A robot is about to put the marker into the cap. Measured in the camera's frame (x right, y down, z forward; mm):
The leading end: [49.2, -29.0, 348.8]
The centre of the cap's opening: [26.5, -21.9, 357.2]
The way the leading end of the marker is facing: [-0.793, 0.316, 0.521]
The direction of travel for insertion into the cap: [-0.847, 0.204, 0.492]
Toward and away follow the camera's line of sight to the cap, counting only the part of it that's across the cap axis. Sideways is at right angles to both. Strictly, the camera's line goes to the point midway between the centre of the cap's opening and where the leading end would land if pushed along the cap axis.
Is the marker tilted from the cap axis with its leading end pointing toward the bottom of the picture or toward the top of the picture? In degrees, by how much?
7° down
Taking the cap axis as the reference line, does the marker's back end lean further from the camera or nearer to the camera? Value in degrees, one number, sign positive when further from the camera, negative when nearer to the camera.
-2
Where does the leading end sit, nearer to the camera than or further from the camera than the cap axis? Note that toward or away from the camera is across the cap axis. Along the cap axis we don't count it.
Further
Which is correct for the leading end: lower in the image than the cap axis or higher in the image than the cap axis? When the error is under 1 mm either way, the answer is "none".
Higher
